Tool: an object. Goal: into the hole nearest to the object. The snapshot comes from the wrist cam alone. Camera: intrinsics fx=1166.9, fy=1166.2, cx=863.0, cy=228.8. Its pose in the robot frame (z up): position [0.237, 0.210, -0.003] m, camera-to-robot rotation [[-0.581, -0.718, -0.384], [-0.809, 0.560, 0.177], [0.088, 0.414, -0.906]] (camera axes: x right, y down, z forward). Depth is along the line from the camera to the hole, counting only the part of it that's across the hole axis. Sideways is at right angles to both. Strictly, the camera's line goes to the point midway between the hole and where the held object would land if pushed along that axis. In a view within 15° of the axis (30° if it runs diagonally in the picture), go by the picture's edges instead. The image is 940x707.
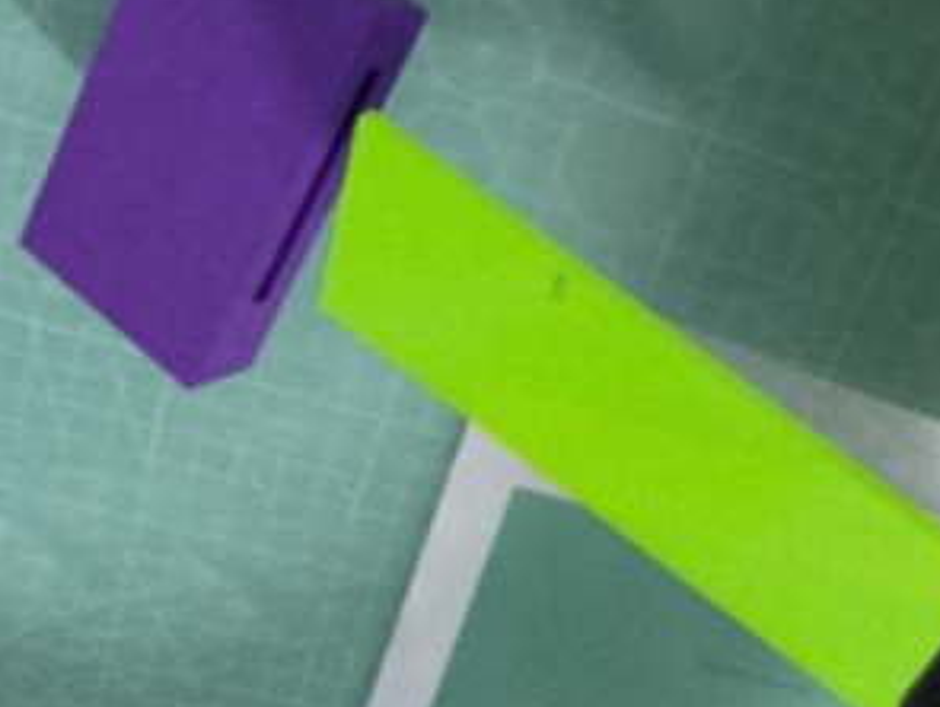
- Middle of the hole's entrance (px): (314, 189)
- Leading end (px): (342, 214)
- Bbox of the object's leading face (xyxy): [317, 108, 370, 306]
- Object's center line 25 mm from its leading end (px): (457, 300)
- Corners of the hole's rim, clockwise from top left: (368, 69), (382, 68), (265, 299), (251, 304)
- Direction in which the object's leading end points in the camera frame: [-0.81, -0.58, 0.06]
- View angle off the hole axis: 61 degrees
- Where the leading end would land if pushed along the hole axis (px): (313, 191)
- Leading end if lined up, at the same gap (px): (343, 212)
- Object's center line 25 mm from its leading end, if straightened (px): (450, 303)
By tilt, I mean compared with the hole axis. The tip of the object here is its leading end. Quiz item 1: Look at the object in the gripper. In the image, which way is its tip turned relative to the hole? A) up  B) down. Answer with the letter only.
B
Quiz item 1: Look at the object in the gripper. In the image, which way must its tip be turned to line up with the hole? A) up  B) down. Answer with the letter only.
A
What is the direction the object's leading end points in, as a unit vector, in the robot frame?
[0.87, 0.34, -0.37]
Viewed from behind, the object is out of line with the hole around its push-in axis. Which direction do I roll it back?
Clockwise
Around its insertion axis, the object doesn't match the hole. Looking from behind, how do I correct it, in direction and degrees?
Clockwise by 22°
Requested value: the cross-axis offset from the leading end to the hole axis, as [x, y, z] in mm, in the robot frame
[0.1, -0.3, -0.1]
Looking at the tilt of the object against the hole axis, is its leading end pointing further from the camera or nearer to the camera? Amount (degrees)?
4 degrees nearer
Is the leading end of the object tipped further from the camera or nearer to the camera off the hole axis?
Nearer
